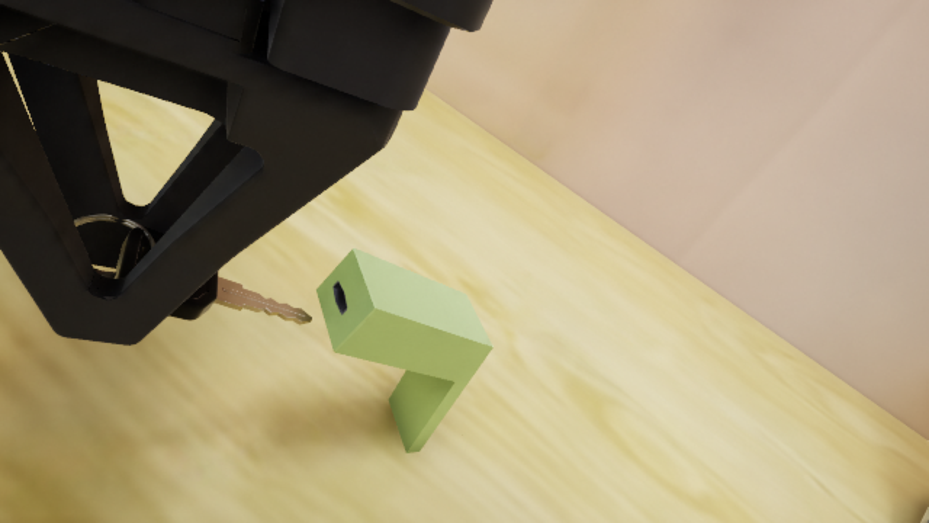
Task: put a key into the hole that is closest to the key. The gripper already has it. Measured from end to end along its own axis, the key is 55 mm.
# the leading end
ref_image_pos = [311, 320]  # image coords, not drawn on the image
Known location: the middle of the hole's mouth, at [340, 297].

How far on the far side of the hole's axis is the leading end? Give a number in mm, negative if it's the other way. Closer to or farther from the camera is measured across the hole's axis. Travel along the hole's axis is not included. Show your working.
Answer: Leading end at [311, 320], hole at [340, 297]
Gap along the axis ≈ 2.7 mm
Pushed straight in, it lands at [320, 322]
Its miss has a component of 10.8 px further from the camera
Scale that way ≈ 2.24 px/mm
Offset = 10.8 / 2.24 = 4.8 mm
Answer: 4.8
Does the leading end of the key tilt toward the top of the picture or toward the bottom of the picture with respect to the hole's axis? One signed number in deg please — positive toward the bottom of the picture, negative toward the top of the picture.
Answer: 2
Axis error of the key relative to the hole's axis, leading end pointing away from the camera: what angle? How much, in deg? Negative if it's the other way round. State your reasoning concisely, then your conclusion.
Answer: If it were straight, the key would be seen about 58° from end-on
It's seen about 66° from end-on
Its tail end leans 66 - 58 = 8° further from the camera, so its leading end points nearer to the camera
Answer: -8
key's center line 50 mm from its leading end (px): [87, 248]
